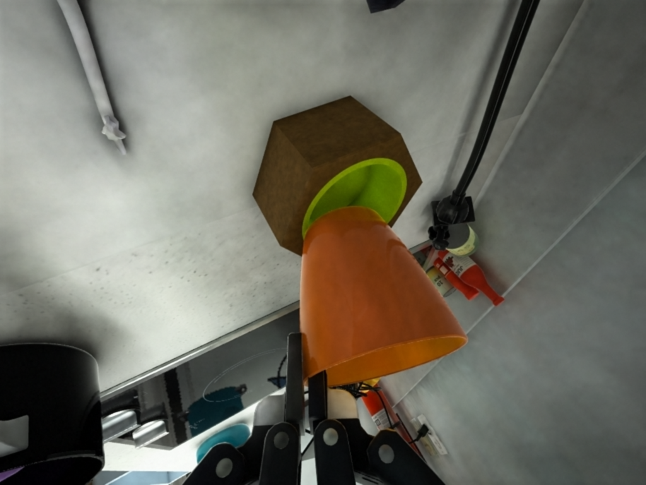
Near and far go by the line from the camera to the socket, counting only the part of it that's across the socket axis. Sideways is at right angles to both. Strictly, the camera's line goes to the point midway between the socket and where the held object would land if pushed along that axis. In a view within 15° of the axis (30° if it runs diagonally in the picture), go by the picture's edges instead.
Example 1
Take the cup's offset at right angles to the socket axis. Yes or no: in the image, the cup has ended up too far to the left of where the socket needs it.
Yes
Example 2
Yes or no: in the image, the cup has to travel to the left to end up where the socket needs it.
No
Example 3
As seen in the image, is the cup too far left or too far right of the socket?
Too far left
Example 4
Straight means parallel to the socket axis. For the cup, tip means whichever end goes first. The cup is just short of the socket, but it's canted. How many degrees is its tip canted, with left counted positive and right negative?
-16°
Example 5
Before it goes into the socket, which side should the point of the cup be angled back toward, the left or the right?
It should be angled back toward the left.
